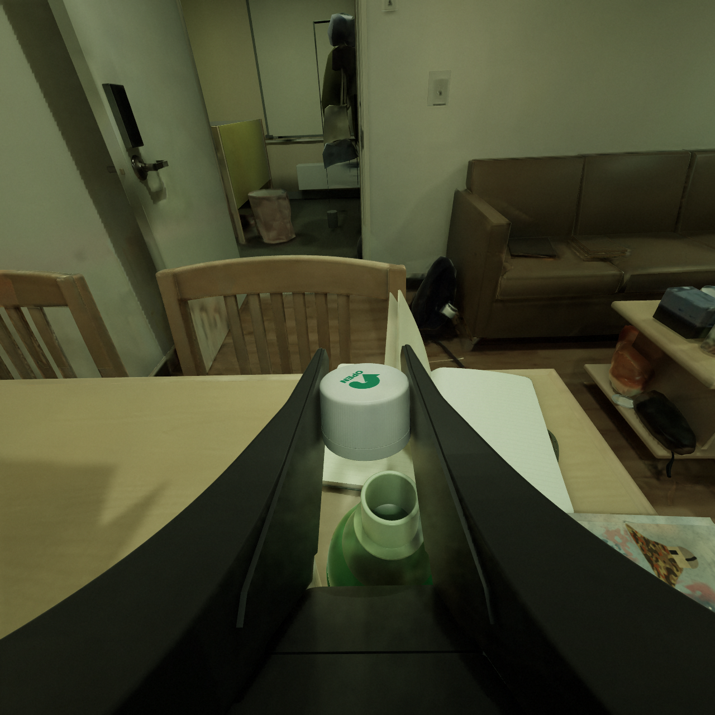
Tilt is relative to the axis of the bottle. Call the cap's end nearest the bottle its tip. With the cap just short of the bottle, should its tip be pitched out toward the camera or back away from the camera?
Back away from the camera
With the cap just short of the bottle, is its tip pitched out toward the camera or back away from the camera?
Out toward the camera
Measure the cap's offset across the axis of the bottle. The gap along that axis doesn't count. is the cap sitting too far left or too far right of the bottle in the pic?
too far left
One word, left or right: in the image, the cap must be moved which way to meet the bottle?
right
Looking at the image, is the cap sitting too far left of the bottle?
Yes
